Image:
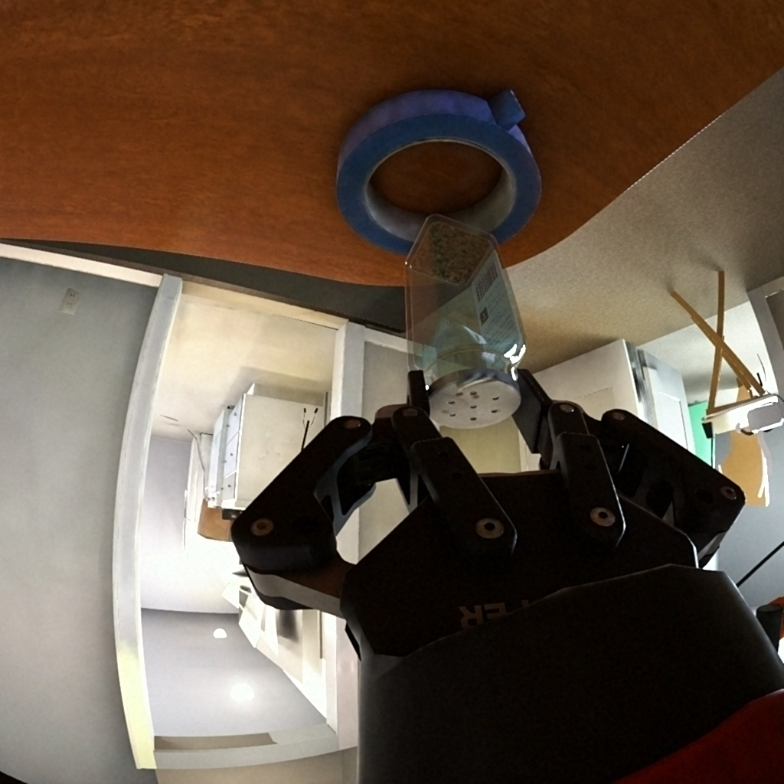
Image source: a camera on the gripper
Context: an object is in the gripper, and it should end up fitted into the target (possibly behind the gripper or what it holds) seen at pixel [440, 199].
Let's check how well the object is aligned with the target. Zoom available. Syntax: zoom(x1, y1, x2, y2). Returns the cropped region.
zoom(250, 90, 730, 570)
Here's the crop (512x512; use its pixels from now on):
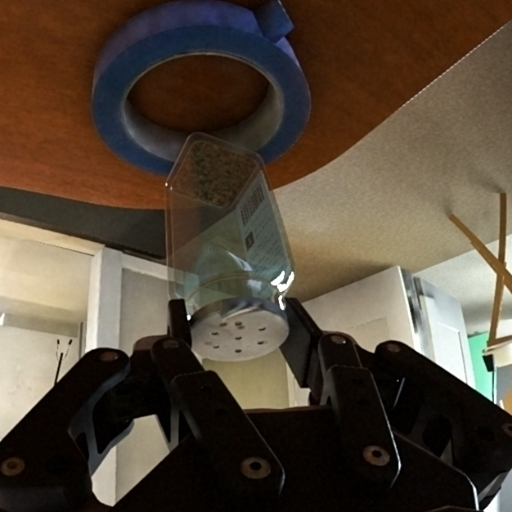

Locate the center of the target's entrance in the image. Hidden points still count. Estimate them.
x=202, y=116

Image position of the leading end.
x=212, y=170

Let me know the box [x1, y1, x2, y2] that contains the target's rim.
[124, 54, 279, 164]

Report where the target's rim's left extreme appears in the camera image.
x=125, y=125

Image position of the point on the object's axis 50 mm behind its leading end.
x=222, y=233

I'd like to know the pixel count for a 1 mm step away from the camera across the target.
1.4

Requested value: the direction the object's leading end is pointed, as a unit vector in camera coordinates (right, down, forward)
[0.01, -0.84, 0.55]

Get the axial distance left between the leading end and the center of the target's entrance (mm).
9 mm

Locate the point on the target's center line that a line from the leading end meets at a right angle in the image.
x=203, y=127

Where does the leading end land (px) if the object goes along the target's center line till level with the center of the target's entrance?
x=210, y=158

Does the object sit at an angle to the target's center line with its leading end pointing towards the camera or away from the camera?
Away

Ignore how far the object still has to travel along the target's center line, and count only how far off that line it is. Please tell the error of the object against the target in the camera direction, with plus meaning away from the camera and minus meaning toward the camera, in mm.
+33 mm

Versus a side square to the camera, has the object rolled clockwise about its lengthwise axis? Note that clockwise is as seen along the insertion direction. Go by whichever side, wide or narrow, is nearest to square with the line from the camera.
Yes

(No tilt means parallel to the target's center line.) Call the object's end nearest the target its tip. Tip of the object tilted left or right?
Left

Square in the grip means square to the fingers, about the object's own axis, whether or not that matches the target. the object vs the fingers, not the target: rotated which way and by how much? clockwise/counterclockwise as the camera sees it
clockwise, 21°

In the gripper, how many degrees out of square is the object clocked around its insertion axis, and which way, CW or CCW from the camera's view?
21° CW

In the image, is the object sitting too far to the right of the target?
Yes
